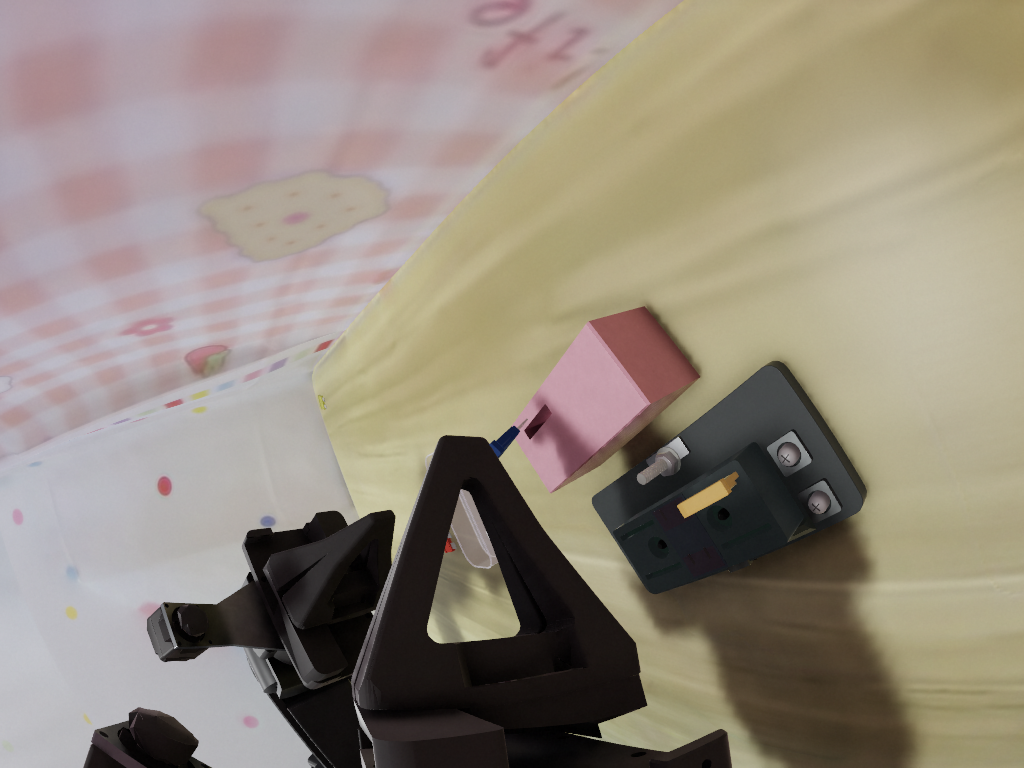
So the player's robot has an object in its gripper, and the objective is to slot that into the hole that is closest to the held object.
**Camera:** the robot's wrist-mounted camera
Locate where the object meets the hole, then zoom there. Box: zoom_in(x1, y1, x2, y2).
zoom_in(460, 370, 570, 480)
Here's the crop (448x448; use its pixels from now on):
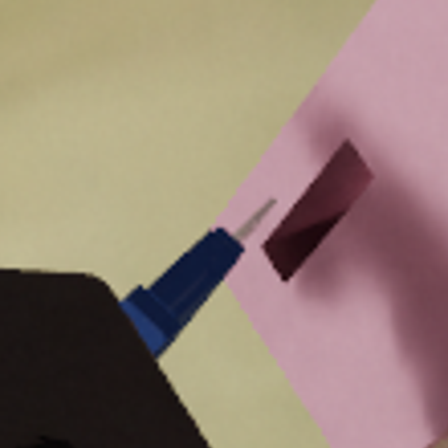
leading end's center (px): (243, 239)
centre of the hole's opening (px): (315, 214)
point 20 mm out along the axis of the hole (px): (125, 294)
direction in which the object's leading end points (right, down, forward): [0.59, -0.50, 0.63]
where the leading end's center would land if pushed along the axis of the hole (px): (316, 208)
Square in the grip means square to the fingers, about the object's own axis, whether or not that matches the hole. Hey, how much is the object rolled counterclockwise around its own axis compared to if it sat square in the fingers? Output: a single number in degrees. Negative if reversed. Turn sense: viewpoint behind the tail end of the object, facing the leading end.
1
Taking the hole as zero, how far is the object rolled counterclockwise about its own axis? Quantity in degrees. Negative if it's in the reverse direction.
0
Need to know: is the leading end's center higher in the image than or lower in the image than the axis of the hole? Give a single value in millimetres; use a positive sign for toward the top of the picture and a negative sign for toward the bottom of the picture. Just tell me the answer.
0.4
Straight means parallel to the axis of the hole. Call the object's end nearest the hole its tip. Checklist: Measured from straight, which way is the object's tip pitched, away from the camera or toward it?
The tip is pitched 5° away from the camera.
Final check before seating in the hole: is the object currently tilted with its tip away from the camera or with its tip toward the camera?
It is tilted with its tip 5° away from the camera.
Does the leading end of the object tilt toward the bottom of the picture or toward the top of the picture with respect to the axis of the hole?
up
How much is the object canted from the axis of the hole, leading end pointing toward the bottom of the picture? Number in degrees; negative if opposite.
-17
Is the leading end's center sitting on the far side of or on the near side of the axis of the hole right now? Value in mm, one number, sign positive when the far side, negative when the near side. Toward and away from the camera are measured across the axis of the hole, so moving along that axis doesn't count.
-0.5
